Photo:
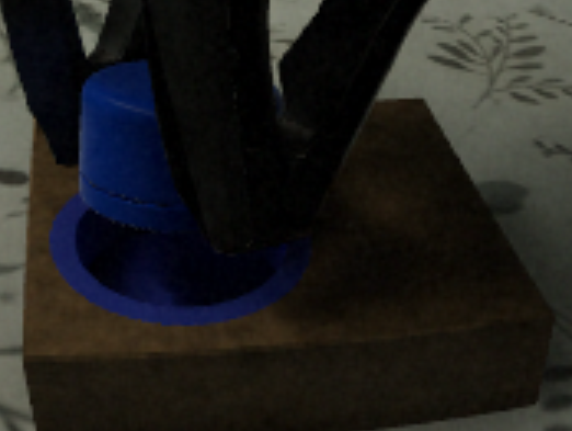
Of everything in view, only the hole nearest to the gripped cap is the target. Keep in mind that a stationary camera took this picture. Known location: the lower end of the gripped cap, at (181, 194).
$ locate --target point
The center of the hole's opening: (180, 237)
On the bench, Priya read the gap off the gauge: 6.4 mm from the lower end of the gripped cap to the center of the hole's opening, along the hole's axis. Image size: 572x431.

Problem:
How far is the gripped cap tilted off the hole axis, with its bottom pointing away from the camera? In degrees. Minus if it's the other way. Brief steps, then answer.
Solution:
If it were straight, the gripped cap would be seen about 55° from end-on
It's seen about 69° from end-on
Its upper end leans 69 - 55 = 14° away from the camera, so its bottom points toward the camera
=> -14

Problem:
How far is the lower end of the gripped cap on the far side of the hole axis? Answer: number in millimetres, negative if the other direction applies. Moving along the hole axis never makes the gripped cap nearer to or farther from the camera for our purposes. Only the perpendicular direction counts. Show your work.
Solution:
Bottom at (181, 194), hole at (180, 237)
Gap along the axis ≈ 6.4 mm
Pushed straight in, it lands at (182, 229)
Its miss has a component of 8.8 px away from the camera
Scale that way ≈ 3.98 px/mm
Offset = 8.8 / 3.98 = 2.2 mm
=> 2.2

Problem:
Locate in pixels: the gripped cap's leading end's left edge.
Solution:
(80, 189)

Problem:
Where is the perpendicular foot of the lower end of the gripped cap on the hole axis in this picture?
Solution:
(179, 203)
